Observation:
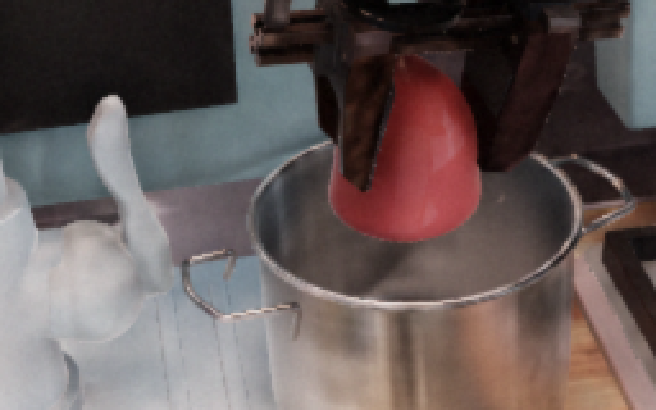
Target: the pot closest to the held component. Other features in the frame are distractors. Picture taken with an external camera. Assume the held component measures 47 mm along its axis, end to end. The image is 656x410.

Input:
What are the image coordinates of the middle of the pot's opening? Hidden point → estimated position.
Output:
[412, 207]

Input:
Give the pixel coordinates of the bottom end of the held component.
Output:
[407, 208]

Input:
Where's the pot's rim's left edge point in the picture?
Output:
[254, 213]

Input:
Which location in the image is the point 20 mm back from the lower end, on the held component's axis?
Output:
[406, 144]

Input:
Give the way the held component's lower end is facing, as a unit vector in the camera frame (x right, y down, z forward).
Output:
[0.08, 0.90, 0.43]

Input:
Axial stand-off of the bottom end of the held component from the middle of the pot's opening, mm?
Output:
3 mm

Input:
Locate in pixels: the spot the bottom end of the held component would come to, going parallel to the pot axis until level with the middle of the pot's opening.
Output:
[407, 216]

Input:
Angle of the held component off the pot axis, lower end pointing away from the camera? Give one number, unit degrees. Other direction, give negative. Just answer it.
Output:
-4

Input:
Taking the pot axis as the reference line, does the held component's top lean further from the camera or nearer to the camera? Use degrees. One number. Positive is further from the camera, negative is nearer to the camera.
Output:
4

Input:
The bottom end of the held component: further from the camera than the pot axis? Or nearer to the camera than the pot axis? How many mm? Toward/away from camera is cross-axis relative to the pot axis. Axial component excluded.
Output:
4 mm nearer

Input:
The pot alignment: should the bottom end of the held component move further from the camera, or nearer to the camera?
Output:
Further

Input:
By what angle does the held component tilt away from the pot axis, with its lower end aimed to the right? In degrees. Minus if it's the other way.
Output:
-1

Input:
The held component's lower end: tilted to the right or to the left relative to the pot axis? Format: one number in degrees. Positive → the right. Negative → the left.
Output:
-1
